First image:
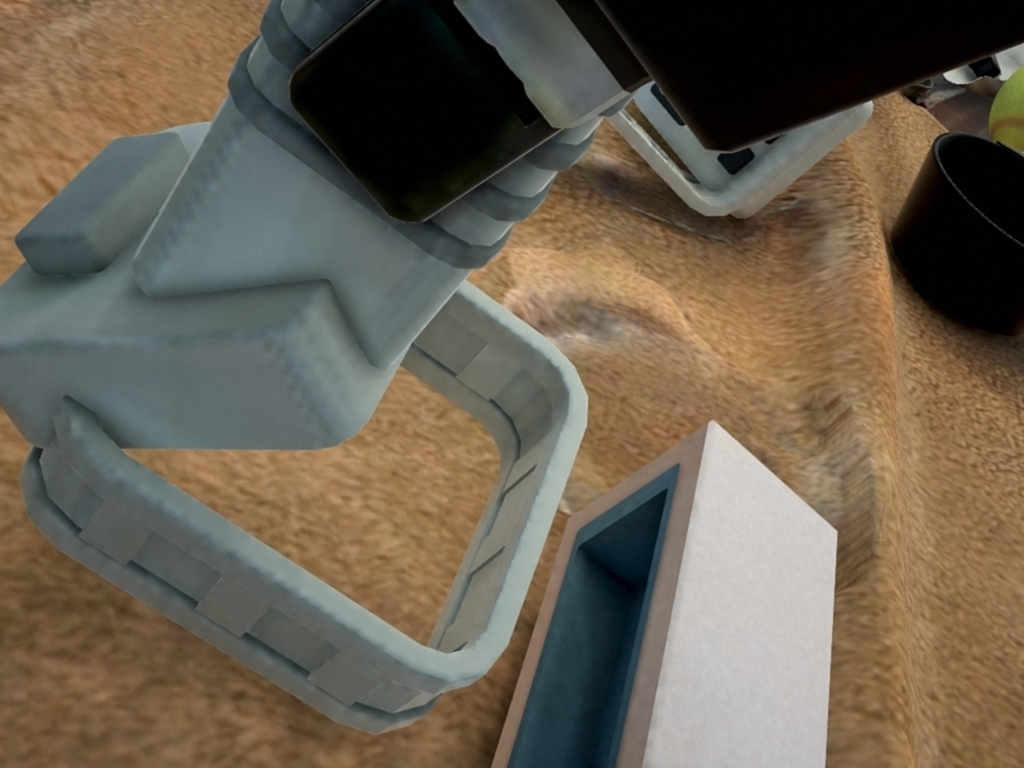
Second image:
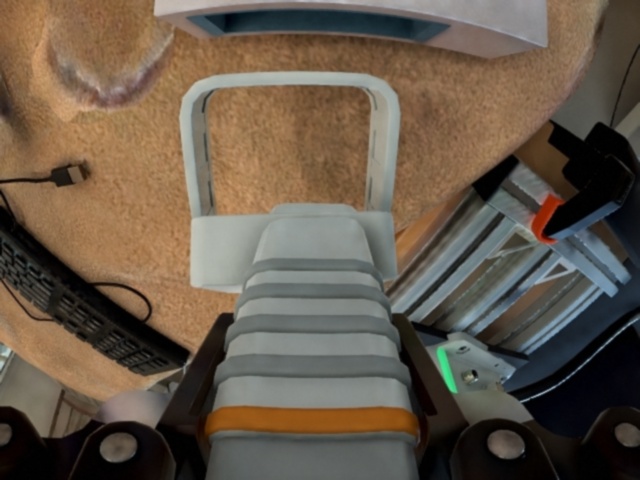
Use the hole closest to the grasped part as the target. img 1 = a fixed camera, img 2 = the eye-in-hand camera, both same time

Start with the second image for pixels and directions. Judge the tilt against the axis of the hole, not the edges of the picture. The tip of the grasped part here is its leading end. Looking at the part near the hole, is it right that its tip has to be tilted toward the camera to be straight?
No
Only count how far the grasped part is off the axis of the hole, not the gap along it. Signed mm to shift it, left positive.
-9.3 mm
